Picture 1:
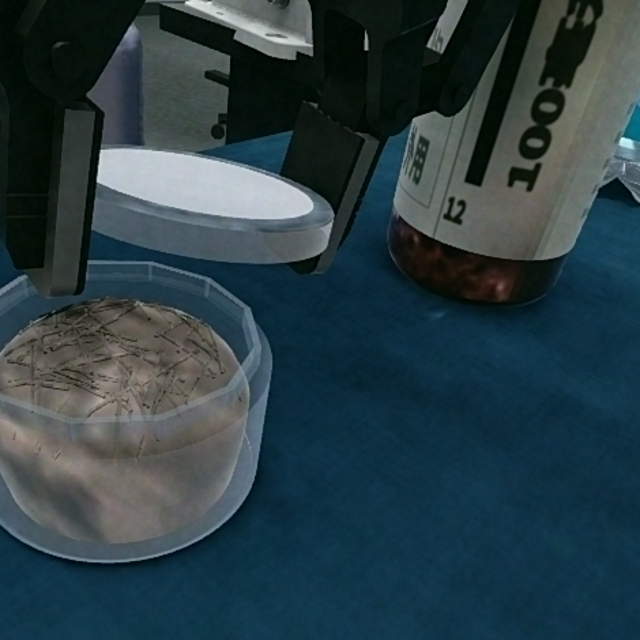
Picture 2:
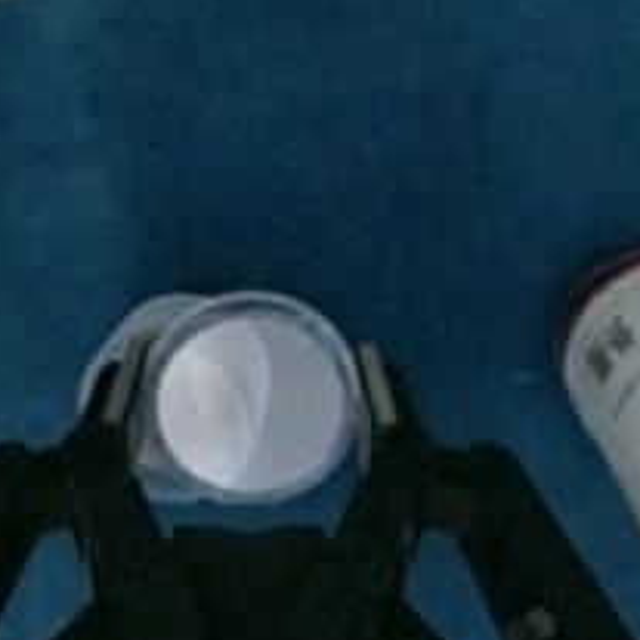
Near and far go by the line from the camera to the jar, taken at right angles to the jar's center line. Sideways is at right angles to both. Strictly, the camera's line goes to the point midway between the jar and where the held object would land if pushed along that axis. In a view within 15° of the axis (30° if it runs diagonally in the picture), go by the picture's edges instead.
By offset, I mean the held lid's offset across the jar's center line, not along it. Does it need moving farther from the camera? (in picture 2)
Yes.
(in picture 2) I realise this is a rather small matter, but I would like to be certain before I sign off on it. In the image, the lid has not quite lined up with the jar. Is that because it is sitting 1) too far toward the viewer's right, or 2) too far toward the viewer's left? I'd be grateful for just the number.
1
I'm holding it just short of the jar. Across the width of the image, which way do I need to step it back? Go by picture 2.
To the left.
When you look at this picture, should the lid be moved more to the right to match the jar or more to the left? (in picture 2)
left
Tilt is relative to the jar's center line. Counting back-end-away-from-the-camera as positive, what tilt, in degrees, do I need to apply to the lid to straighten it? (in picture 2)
7 degrees
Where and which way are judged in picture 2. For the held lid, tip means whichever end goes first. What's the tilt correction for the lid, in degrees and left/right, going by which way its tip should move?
7° right
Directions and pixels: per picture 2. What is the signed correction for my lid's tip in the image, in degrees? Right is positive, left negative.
7°
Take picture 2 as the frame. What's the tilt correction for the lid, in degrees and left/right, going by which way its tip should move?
7° right
